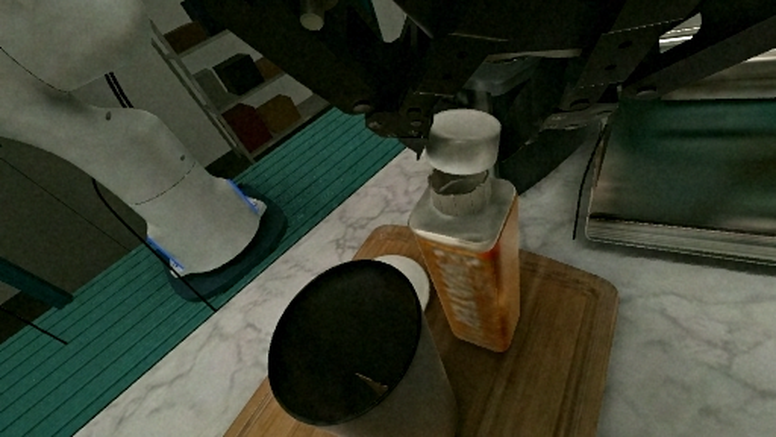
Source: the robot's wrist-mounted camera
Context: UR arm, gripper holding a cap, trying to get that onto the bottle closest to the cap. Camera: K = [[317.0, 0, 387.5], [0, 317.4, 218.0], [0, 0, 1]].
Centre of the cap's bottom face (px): (460, 156)
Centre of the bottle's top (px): (457, 175)
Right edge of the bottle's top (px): (488, 168)
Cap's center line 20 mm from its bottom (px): (463, 124)
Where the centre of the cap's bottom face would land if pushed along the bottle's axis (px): (462, 167)
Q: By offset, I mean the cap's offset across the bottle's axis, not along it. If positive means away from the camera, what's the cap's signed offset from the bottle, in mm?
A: +7 mm
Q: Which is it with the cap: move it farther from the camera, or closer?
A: Move it closer to the camera, 7 mm.
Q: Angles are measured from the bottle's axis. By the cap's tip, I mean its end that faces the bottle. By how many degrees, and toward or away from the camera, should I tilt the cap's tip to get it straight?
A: 3 degrees, away from the camera.
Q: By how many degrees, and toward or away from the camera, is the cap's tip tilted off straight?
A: 3 degrees, toward the camera.
